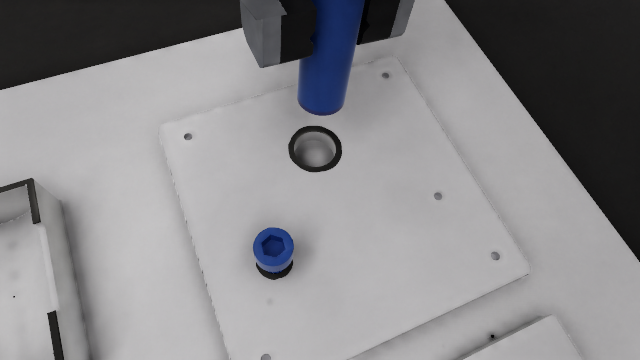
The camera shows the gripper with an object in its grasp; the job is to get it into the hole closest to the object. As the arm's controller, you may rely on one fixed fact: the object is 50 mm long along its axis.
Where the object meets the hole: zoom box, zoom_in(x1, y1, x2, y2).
zoom_in(200, 0, 480, 280)
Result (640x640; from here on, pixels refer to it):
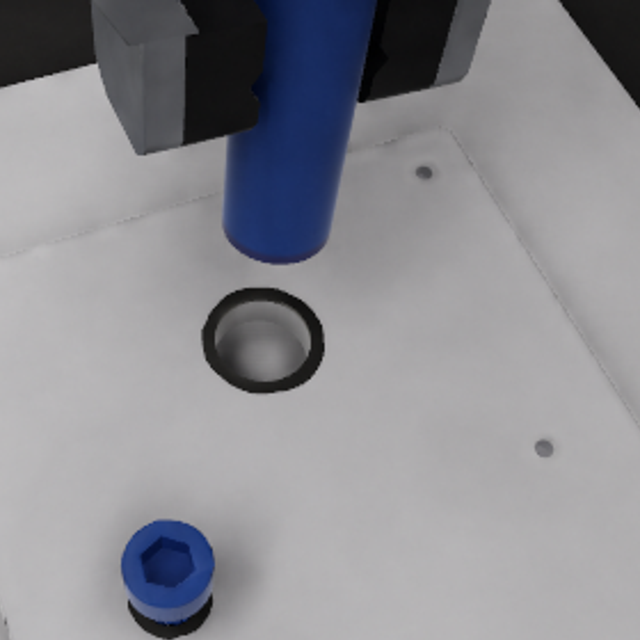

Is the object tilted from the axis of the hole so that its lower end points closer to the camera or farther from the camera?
closer

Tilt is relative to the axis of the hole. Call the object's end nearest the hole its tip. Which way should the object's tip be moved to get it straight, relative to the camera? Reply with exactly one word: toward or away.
away

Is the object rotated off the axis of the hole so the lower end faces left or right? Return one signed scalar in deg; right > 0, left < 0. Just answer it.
-1
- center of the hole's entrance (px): [262, 338]
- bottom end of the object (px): [276, 225]
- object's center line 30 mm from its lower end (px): [298, 54]
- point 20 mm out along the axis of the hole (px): [270, 275]
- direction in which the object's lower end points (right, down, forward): [-0.09, 0.53, 0.84]
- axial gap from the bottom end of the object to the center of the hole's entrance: 33.1 mm
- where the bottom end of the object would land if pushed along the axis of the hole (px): [263, 337]
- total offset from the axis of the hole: 0.2 mm
